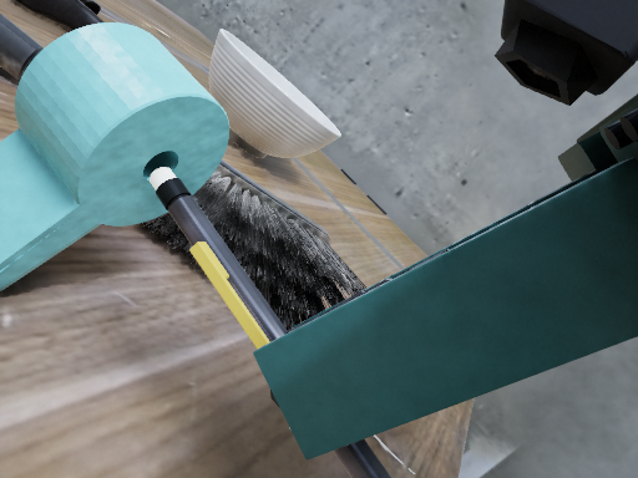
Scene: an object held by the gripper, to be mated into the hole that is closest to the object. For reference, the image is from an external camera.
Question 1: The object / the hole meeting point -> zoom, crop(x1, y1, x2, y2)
crop(100, 110, 250, 260)
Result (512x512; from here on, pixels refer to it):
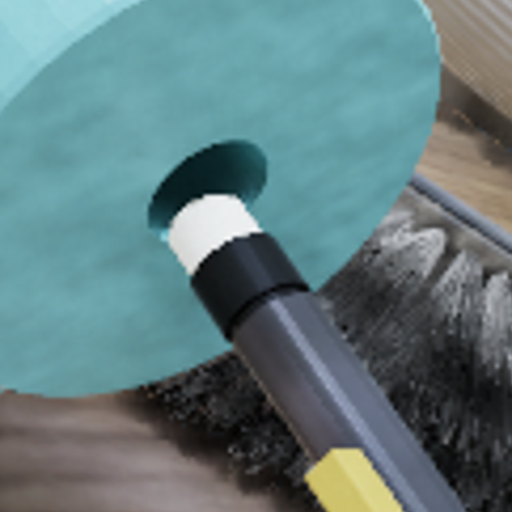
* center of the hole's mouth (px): (209, 193)
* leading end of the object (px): (200, 216)
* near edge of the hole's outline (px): (182, 161)
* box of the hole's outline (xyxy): [147, 140, 268, 244]
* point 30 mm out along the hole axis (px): (439, 460)
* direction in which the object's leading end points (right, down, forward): [-0.59, -0.77, 0.23]
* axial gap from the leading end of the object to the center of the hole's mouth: 3.0 mm
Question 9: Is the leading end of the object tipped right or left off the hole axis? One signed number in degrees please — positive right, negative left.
5
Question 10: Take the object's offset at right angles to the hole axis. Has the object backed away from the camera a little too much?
No
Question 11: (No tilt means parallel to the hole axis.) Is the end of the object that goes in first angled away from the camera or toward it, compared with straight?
toward
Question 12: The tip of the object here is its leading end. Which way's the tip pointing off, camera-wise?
Toward the camera.
